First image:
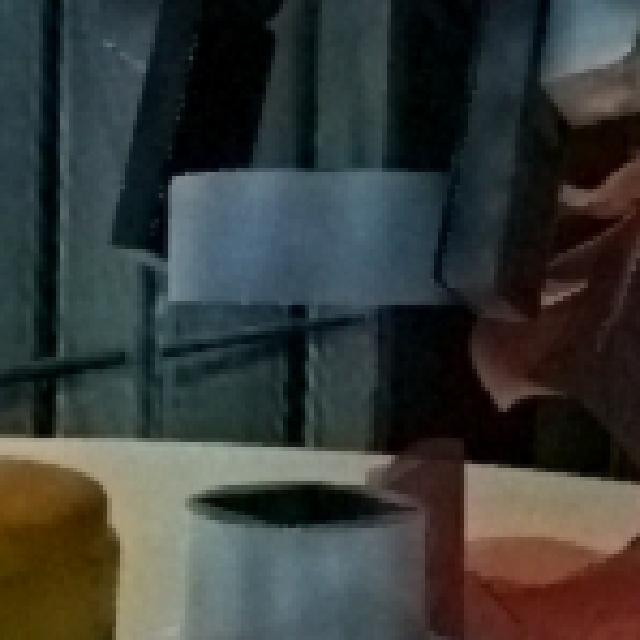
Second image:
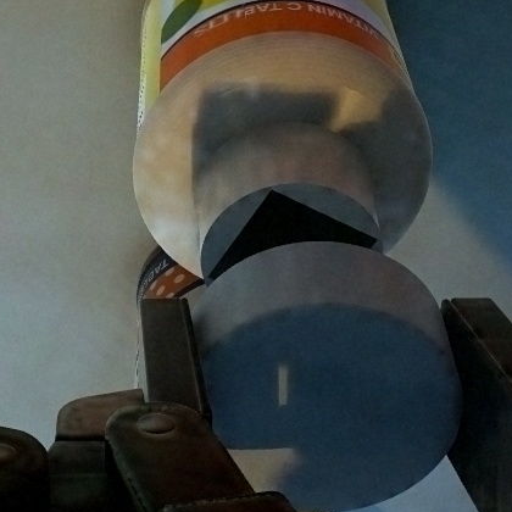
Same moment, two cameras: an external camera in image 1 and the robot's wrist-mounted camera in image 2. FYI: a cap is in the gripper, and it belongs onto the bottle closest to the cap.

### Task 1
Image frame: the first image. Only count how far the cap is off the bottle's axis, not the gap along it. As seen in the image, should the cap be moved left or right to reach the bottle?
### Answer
Left

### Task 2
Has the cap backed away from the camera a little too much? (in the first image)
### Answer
Yes

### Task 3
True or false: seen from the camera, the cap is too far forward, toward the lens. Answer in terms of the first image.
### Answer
False

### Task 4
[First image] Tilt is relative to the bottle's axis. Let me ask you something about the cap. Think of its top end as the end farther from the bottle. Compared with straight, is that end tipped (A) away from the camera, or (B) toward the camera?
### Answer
A

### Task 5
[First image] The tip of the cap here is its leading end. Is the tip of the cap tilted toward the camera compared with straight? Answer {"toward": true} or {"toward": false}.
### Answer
{"toward": true}
